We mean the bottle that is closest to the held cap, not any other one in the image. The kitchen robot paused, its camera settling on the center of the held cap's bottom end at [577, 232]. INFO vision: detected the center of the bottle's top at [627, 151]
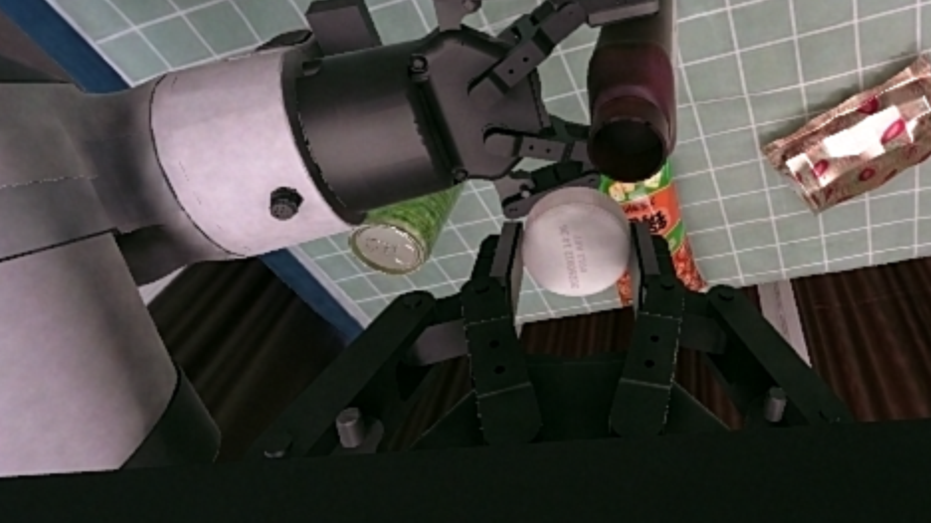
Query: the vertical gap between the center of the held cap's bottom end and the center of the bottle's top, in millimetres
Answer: 33.6

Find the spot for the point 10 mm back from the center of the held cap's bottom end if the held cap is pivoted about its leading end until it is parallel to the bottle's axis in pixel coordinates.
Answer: [574, 250]

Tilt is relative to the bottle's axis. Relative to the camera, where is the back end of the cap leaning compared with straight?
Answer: Toward the camera

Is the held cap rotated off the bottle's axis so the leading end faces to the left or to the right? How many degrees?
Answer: 6.2 degrees left

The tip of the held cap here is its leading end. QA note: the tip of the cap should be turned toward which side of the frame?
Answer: Right

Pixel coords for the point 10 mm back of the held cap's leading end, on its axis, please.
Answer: [577, 246]

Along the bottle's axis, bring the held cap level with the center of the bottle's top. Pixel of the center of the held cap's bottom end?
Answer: [588, 181]

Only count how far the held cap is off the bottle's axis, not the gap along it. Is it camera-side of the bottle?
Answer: No.

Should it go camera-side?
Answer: Yes.

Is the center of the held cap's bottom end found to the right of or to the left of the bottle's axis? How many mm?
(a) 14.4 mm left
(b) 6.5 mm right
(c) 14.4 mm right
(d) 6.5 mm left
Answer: a

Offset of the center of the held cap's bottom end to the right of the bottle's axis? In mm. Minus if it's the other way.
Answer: -14.4
